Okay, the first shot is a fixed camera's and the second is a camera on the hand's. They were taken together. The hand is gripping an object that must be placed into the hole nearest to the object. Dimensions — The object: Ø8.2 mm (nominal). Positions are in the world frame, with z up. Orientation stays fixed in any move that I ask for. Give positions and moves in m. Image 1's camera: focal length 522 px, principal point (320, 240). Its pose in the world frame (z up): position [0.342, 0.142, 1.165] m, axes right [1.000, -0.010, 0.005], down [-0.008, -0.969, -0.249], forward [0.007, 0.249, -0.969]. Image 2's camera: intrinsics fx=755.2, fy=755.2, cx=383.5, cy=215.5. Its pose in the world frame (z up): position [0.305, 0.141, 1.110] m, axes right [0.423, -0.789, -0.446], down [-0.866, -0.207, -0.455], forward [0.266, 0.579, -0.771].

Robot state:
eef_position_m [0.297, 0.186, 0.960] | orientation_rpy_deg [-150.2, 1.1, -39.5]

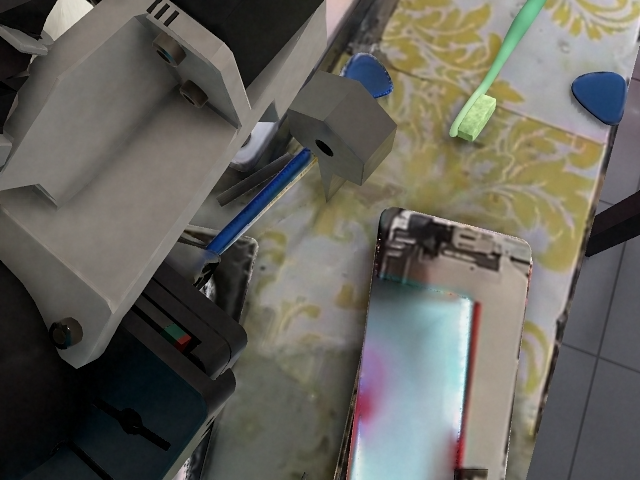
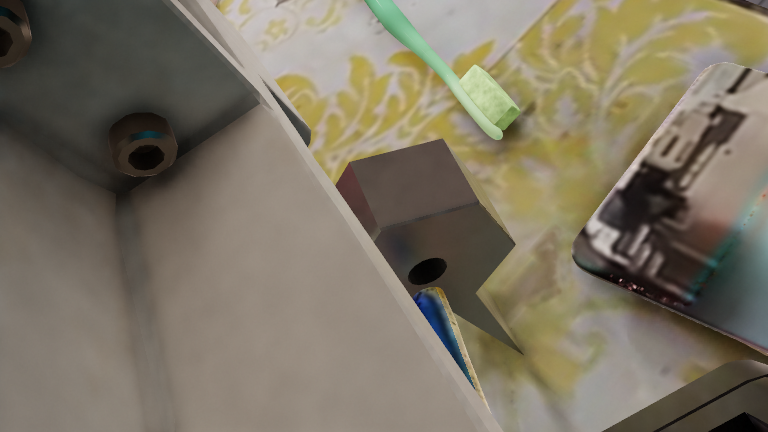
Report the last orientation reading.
[-150.2, 1.1, -39.5]
